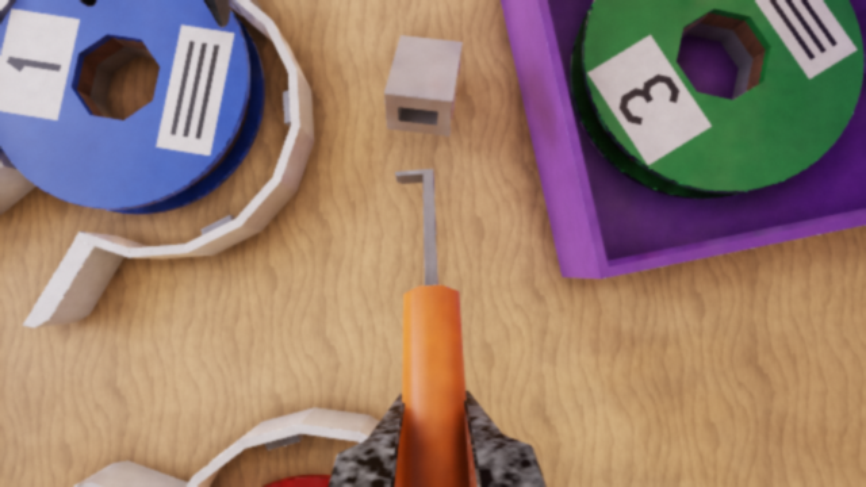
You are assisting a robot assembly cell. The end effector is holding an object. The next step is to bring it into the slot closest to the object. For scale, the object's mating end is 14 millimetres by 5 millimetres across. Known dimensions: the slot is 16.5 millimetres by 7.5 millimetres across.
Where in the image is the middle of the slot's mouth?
[417, 116]

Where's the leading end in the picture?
[414, 173]

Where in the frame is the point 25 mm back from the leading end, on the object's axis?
[415, 230]

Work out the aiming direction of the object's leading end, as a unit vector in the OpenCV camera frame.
[-0.03, -0.85, 0.52]

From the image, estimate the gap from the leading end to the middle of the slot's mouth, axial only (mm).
32.2 mm

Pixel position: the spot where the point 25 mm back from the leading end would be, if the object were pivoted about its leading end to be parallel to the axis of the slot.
[403, 230]

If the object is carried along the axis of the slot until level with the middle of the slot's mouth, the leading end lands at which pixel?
[427, 113]

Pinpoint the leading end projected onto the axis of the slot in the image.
[404, 176]

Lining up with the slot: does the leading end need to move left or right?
Left

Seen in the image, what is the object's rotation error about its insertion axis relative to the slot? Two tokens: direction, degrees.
anticlockwise 5

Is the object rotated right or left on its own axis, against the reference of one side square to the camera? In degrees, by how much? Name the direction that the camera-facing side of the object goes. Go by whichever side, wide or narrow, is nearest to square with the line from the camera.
Left, 5°

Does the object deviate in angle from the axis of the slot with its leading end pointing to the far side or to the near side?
Far side

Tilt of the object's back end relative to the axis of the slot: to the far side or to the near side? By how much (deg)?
Near side, 2°

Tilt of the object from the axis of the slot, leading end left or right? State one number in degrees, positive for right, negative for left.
-9

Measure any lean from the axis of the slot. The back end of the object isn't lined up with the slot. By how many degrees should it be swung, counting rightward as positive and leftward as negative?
-9°

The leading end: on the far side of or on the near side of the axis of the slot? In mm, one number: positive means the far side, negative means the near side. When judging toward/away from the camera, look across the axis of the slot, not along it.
-2.8

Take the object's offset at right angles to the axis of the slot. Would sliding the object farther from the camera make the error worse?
No
